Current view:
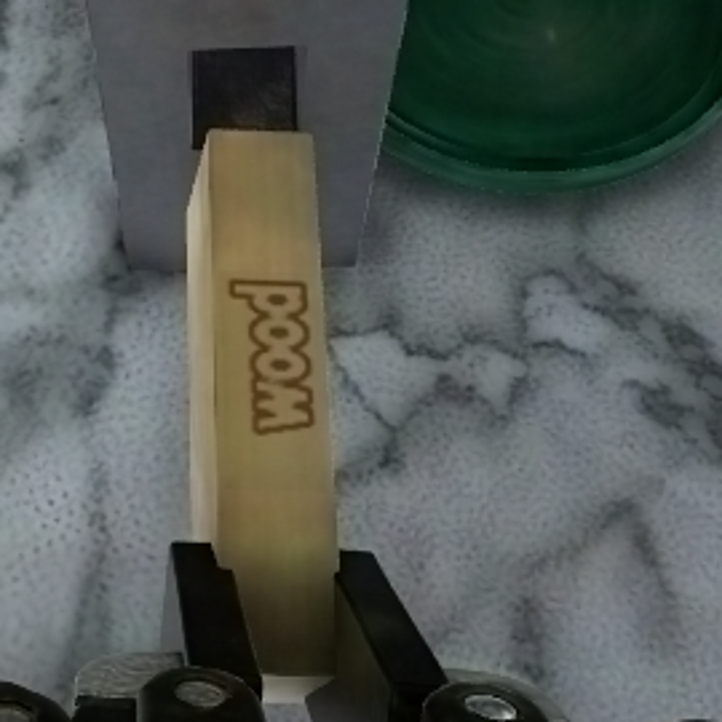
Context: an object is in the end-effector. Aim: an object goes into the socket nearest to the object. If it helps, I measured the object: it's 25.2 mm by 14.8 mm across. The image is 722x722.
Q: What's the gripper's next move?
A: Roll the object 9 degrees counterclockwise, as seen from its back end. Then slide it straight in.
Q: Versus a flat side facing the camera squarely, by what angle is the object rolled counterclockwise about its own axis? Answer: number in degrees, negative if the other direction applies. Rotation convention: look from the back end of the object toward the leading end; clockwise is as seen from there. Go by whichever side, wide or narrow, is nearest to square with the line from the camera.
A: -11
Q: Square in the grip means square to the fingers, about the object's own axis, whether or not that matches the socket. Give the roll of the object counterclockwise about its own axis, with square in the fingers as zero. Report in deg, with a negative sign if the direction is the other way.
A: 0
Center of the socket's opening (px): (245, 101)
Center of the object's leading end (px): (245, 174)
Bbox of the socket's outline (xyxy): [186, 45, 308, 150]
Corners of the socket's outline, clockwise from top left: (186, 50), (308, 45), (298, 147), (191, 150)
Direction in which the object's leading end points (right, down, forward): [0.03, -0.92, 0.40]
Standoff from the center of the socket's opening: 12.3 mm
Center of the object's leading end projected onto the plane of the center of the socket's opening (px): (244, 104)
